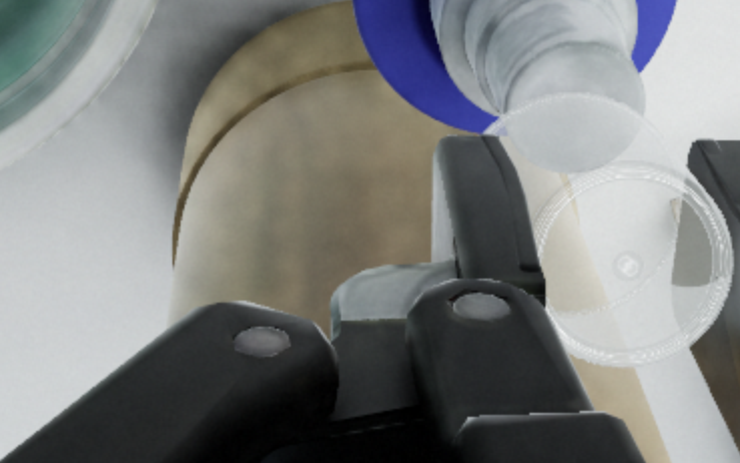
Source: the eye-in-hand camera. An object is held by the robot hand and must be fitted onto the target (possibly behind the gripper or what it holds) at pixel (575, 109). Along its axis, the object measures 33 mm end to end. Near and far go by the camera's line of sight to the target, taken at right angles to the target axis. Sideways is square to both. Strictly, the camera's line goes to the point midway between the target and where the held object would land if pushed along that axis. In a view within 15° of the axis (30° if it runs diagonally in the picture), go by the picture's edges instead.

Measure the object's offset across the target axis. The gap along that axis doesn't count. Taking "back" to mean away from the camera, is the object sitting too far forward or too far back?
too far back

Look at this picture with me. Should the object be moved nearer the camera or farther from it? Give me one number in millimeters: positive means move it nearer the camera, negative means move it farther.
+7.8 mm

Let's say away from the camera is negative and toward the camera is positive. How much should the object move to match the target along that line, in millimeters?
+7.8 mm

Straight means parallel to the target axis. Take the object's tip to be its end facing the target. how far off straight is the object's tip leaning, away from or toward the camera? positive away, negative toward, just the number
+14°

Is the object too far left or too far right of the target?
left

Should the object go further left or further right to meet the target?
right

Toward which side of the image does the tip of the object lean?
Left

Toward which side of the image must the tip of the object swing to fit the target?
Right
